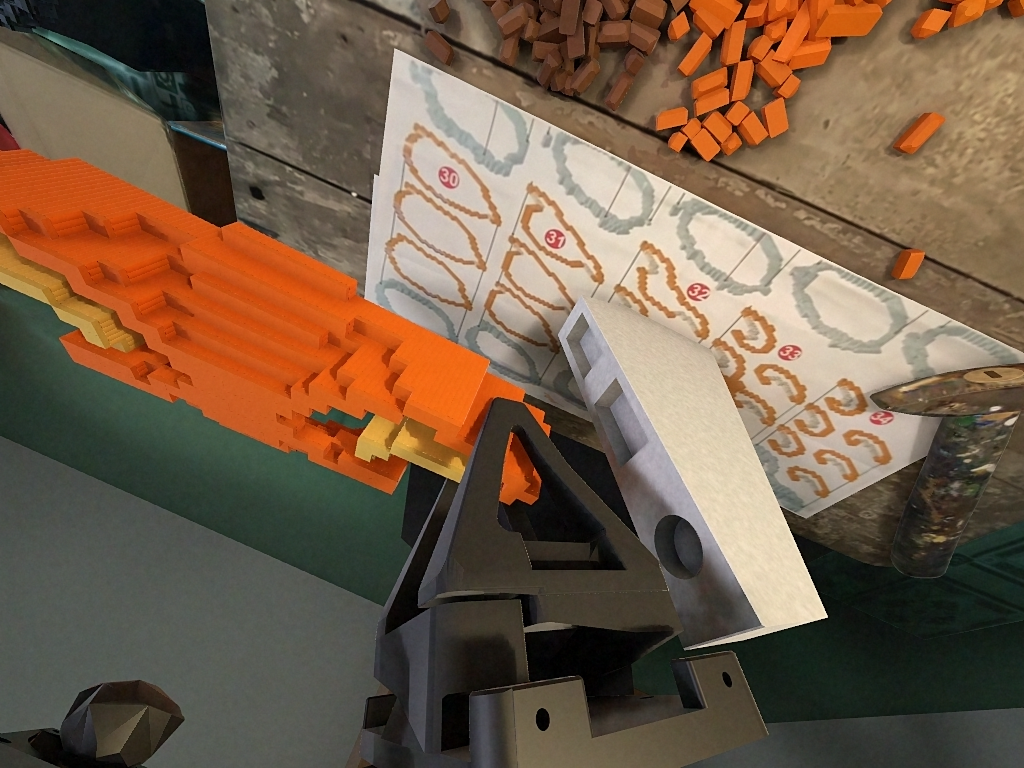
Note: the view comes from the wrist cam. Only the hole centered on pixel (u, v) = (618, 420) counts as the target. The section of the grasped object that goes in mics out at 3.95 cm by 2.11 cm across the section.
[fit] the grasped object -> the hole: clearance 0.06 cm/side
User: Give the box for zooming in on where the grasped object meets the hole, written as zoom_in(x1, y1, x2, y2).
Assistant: zoom_in(90, 158, 700, 768)
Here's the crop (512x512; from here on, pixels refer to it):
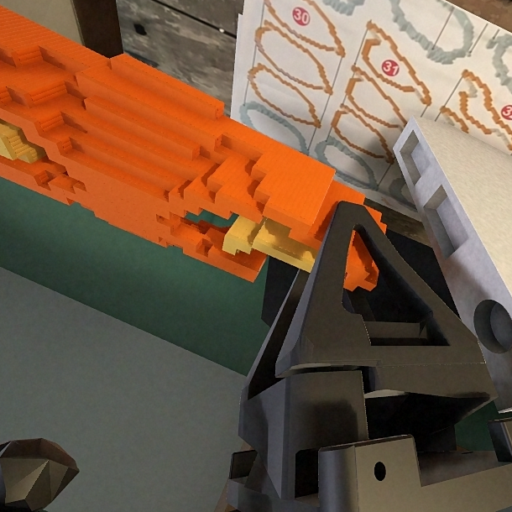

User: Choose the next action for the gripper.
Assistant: Tilt the grasped object's tail end 18° toward the bottom of the picture and 12° nearer to the camera, pivoting on its leading end. Roll it 4° anticlockwise, as seen from its tail end. Move the grasped object 24 mm toward the top of the picture. Then push it straight in.
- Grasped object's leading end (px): [379, 255]
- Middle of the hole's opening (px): [443, 220]
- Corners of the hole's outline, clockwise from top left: [441, 184], [469, 237], [445, 260], [422, 207]
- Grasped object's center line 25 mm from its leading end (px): [337, 236]
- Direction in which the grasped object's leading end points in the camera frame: [0.89, 0.43, 0.12]
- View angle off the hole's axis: 51°

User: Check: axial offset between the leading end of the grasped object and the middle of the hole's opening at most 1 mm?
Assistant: No
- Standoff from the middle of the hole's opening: 40 mm
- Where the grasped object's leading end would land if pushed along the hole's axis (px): [440, 260]
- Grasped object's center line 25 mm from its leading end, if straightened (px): [335, 251]
